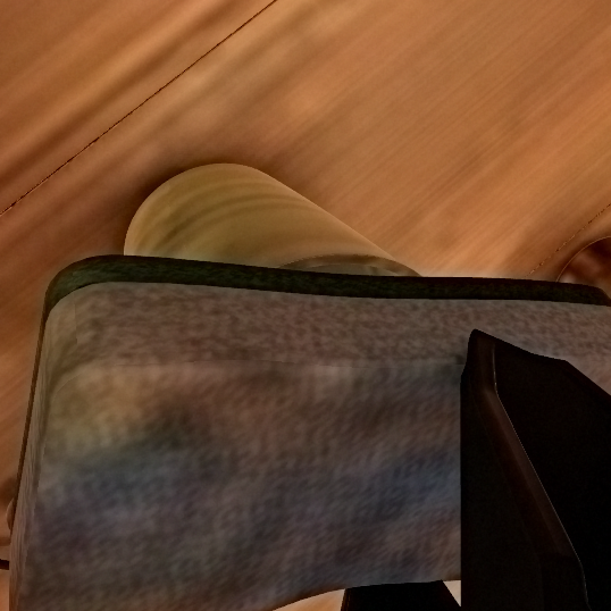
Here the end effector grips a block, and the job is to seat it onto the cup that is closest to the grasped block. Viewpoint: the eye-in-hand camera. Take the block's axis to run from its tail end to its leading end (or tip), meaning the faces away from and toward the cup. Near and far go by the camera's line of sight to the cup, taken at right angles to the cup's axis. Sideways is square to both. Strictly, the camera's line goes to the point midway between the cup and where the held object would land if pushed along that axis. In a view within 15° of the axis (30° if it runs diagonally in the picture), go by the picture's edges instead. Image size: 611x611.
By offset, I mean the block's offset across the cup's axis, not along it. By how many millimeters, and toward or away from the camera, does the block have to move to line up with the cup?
9 mm away from the camera.
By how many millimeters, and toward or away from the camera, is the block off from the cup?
9 mm toward the camera.
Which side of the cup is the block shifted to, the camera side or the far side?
The camera side, 9 mm.
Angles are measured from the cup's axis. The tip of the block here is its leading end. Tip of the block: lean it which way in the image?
Left
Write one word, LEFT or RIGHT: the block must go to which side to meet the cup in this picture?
LEFT
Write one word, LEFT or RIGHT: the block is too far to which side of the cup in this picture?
RIGHT
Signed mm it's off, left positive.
-5 mm
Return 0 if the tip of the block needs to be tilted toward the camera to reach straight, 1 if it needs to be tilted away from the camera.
1
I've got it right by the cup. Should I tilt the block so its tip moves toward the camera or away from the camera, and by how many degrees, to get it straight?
Tip away from the camera, 6°
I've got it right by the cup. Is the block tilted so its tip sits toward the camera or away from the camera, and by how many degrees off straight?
Tip toward the camera, 6°
